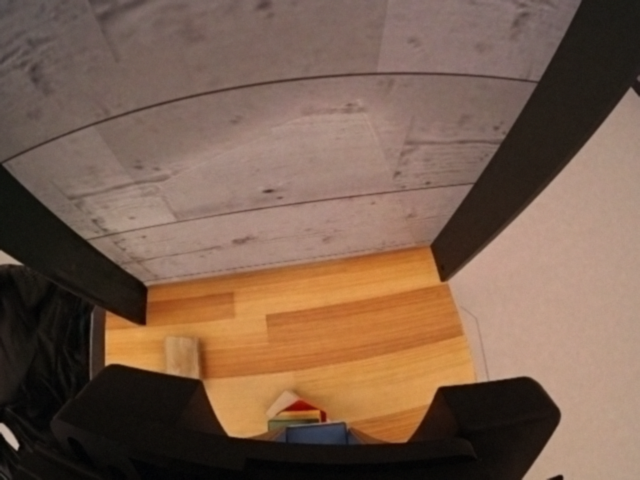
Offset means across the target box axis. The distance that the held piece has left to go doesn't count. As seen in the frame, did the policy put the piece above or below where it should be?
Below
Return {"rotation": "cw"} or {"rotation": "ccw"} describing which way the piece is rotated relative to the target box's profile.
{"rotation": "ccw"}
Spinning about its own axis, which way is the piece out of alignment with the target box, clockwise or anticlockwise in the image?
It's out anticlockwise.
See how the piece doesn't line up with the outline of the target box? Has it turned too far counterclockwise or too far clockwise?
counterclockwise
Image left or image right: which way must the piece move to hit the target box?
Image left
